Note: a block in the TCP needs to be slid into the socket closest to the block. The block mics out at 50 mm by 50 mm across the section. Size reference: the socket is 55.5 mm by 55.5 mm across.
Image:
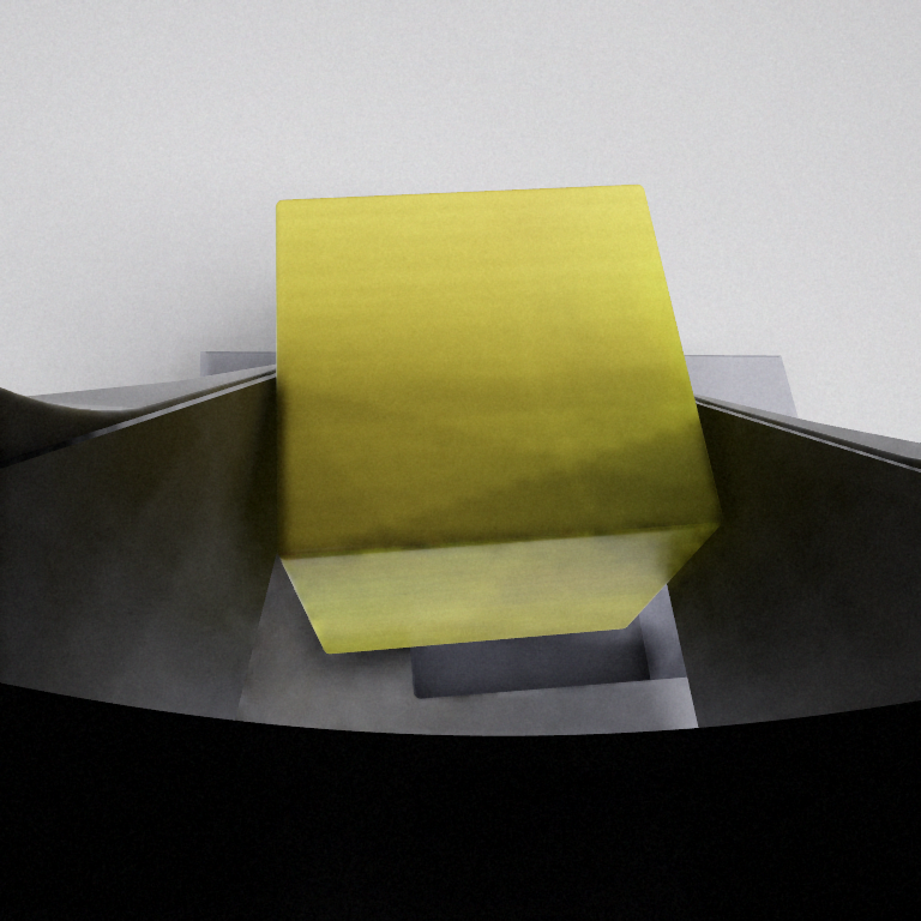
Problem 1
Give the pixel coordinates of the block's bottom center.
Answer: (463,500)

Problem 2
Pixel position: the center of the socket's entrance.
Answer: (549,533)

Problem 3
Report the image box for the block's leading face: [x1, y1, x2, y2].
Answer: [316, 369, 628, 655]

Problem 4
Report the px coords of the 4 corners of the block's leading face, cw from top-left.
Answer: (316,385), (581,369), (628,629), (324,655)

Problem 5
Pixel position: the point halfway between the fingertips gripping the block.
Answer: (470,400)

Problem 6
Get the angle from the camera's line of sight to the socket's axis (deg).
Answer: 25°

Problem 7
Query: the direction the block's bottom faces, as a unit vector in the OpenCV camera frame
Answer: [-0.04, 0.42, 0.91]

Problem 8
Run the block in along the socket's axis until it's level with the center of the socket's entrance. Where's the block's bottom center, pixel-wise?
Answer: (456,514)

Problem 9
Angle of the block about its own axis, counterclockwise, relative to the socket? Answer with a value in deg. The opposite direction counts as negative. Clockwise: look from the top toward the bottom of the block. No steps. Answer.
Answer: -1

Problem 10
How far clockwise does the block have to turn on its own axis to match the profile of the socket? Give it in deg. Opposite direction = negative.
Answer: -1

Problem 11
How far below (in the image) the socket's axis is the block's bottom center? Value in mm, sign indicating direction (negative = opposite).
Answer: -2.6

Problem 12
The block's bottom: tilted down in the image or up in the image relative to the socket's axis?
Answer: Down

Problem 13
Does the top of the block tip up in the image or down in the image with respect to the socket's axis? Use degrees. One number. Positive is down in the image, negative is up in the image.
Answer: -2

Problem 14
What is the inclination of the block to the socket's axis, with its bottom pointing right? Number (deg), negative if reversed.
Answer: 8

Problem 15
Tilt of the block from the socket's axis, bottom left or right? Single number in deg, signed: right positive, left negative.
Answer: 8
